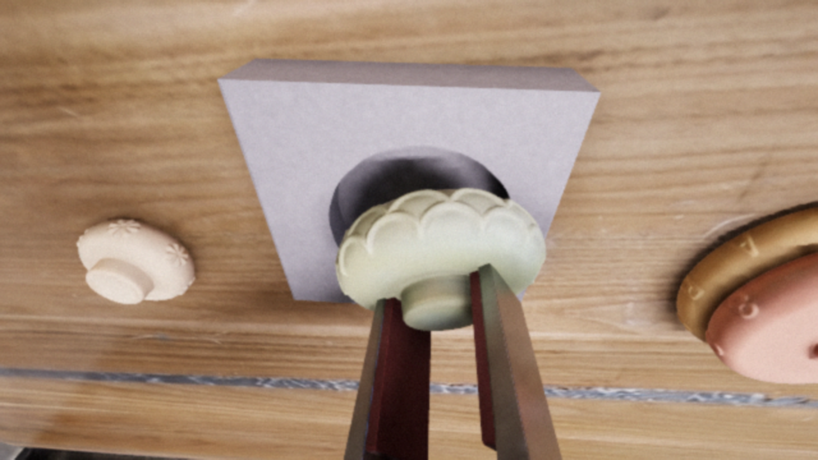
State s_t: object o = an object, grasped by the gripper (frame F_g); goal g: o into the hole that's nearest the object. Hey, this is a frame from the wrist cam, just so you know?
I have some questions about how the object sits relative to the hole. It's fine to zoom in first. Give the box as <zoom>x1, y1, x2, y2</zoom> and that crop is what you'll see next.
<zoom>200, 10, 630, 440</zoom>
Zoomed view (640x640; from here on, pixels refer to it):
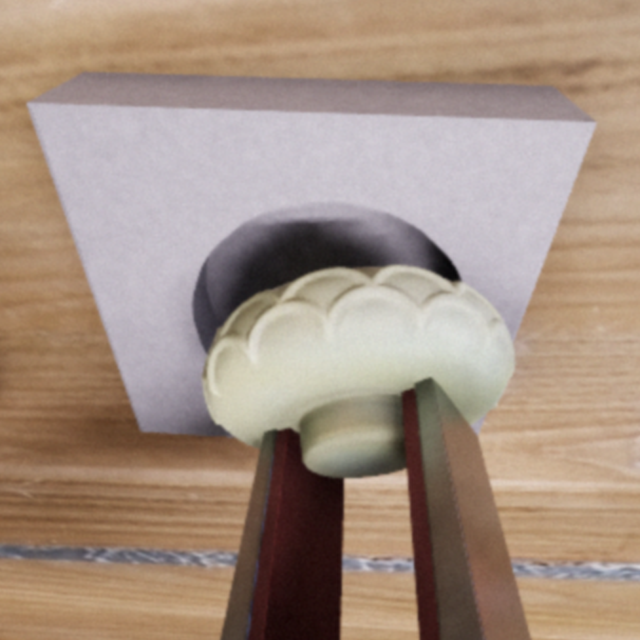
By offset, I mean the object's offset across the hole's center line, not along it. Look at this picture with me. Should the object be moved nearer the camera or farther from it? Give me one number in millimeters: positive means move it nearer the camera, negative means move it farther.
-1.9 mm
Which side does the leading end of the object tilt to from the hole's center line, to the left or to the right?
Left
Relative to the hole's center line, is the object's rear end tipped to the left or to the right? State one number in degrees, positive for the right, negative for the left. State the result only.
8
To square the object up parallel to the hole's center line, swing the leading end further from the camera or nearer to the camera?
Further
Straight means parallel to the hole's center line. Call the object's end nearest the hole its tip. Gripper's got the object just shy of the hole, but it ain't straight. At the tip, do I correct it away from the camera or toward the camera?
Away
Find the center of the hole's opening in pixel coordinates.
[327, 329]
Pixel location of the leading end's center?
[351, 348]
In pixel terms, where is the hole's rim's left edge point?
[194, 323]
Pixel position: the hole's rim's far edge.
[325, 417]
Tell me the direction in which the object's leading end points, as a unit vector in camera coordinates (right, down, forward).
[-0.06, -0.83, 0.55]
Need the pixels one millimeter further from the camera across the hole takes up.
3.0
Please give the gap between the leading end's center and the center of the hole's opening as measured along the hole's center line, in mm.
8.9 mm
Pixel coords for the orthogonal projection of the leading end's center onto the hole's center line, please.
[325, 353]
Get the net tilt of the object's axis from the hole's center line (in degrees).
18°
